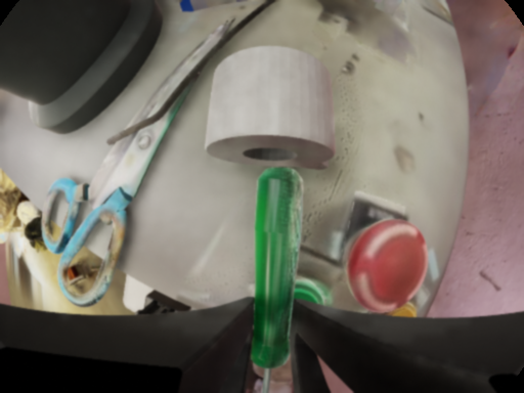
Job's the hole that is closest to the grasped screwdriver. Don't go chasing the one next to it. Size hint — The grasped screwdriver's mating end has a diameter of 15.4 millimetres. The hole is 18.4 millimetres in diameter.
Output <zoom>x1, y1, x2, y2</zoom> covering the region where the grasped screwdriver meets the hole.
<zoom>170, 120, 400, 350</zoom>
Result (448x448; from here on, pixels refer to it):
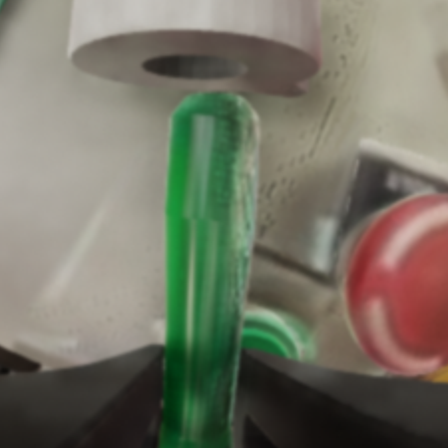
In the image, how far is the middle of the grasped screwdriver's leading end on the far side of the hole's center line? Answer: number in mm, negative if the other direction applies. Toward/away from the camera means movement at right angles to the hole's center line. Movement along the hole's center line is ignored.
-1.0
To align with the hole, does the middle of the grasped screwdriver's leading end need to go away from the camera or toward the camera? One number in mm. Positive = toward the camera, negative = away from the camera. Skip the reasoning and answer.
-1.0
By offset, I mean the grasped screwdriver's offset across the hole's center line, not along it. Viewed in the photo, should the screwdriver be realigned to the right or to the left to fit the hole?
Left
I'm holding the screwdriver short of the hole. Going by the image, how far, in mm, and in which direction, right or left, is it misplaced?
3.8 mm, right
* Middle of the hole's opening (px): (194, 68)
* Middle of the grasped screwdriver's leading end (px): (215, 94)
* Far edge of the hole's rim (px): (195, 79)
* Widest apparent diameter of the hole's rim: 106 px
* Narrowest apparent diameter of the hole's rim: 24 px
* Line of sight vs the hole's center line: 77°
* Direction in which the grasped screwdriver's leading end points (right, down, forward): [0.05, -1.00, 0.03]
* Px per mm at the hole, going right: 5.7
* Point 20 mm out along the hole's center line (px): (190, 184)
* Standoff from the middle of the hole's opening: 4.6 mm
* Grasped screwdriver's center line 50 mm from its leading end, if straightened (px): (201, 372)
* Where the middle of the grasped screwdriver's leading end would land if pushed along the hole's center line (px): (216, 68)
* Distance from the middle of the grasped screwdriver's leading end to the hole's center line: 3.9 mm
